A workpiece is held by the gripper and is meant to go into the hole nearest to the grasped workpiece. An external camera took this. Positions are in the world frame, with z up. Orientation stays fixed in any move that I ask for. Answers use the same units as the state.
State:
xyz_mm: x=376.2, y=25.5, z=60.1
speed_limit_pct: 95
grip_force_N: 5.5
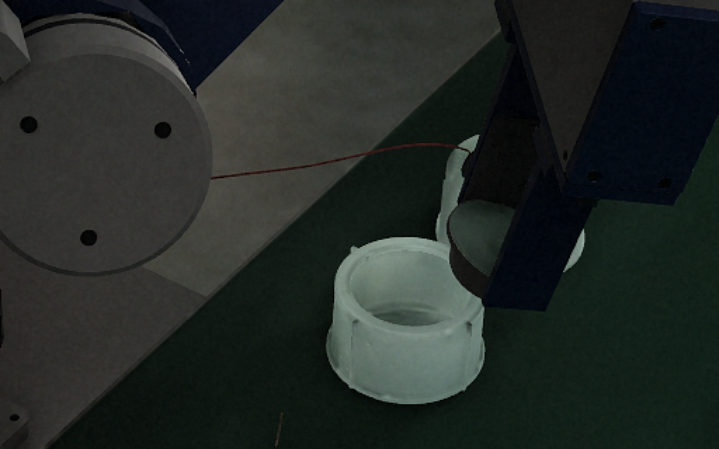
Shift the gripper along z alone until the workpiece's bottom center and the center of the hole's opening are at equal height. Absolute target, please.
x=376.2, y=25.5, z=54.9

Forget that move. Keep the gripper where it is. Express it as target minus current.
x=0.0, y=0.0, z=0.0
